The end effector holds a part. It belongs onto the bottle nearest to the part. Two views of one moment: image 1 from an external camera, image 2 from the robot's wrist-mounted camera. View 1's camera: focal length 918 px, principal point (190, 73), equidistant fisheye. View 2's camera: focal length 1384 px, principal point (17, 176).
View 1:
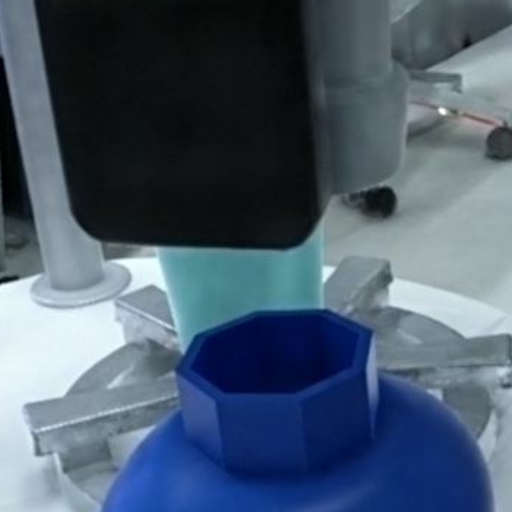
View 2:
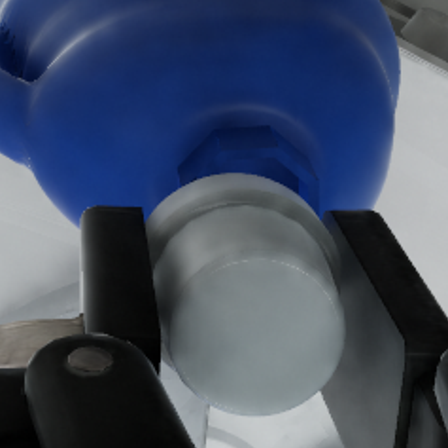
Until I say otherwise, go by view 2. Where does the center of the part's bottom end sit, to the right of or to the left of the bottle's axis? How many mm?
5 mm left

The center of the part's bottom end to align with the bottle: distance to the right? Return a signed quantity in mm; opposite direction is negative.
5

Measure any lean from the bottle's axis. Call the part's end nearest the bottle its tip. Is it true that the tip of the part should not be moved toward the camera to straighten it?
No

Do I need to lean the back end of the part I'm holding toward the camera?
No.

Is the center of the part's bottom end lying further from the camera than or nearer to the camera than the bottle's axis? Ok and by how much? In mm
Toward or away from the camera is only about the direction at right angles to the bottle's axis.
2 mm nearer
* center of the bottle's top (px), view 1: (275, 351)
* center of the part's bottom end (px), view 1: (272, 154)
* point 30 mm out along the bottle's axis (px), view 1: (235, 48)
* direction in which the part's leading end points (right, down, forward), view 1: [-0.02, 0.97, 0.22]
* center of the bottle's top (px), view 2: (251, 212)
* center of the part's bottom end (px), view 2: (230, 270)
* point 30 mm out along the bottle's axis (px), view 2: (289, 319)
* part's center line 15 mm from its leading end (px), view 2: (246, 310)
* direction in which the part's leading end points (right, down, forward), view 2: [0.03, -0.23, 0.97]
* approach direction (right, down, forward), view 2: [0.01, -0.39, 0.92]
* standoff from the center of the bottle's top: 18 mm
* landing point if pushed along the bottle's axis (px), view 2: (212, 208)
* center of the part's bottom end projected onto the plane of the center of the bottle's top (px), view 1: (293, 325)
